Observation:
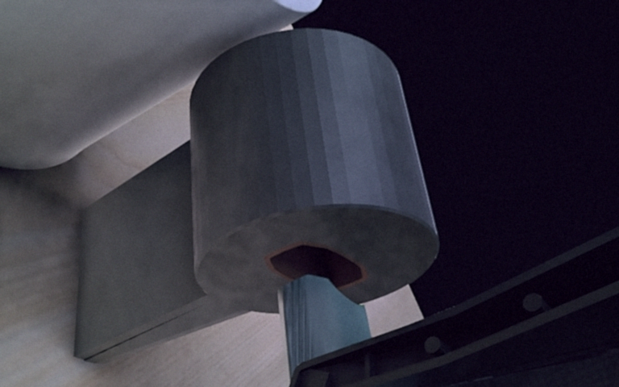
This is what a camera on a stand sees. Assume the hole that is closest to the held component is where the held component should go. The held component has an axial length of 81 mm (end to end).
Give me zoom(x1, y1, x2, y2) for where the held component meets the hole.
zoom(180, 180, 380, 380)
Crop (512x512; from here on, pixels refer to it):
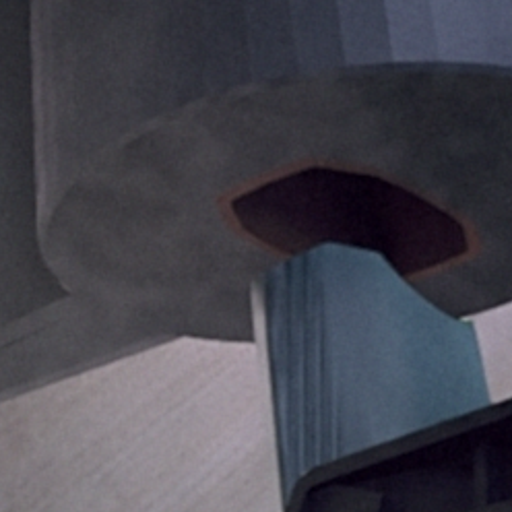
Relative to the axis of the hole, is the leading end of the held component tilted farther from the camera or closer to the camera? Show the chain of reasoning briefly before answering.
Leading end at [369, 315]
10 mm back along its center line: [385, 420]
If it were straight, that would be at [384, 428]
The difference has a component of 6.4 px closer to the camera
At about 3.9 px/mm, that's 6.4 / 3.9 = 1.6 mm
Its back end leans asin(1.6 / 10) = 9° that way, so its leading end points farther from the camera
Answer: farther
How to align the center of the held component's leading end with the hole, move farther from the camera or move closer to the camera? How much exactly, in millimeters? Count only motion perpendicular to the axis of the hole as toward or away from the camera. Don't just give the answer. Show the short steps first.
Leading end at [369, 315], hole at [355, 227]
Gap along the axis ≈ 9.7 mm
Pushed straight in, it lands at [355, 213]
Its miss has a component of 14.2 px closer to the camera
Scale that way ≈ 4.74 px/mm
Offset = 14.2 / 4.74 = 3.0 mm
Answer: farther, 3.0 mm
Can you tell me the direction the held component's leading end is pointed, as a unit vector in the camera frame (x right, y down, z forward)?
[-0.12, -0.75, 0.65]
